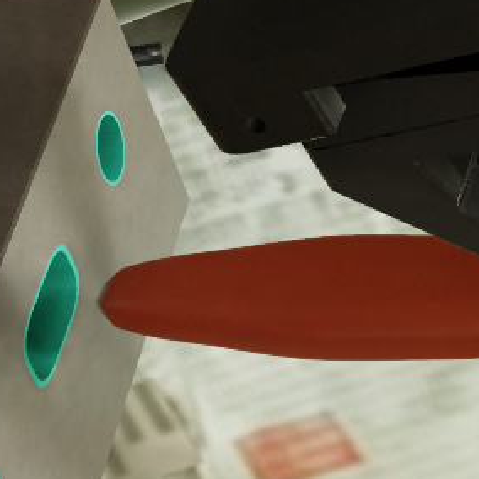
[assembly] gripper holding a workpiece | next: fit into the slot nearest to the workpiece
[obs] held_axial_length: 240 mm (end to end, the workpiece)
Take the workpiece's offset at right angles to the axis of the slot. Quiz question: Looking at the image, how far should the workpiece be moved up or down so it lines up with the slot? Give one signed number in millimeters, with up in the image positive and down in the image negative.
-3 mm

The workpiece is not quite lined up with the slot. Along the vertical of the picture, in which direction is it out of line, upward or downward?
Upward

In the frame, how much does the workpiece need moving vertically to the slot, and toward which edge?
3 mm, toward the bottom edge

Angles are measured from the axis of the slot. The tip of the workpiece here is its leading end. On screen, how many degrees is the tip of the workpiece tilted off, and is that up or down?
2.2°, up

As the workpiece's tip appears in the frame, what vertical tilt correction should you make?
Tip tilted down

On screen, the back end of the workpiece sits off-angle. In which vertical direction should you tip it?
Up

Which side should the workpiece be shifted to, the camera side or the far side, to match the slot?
The camera side, 3 mm.

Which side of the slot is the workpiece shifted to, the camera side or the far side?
The far side, 3 mm.
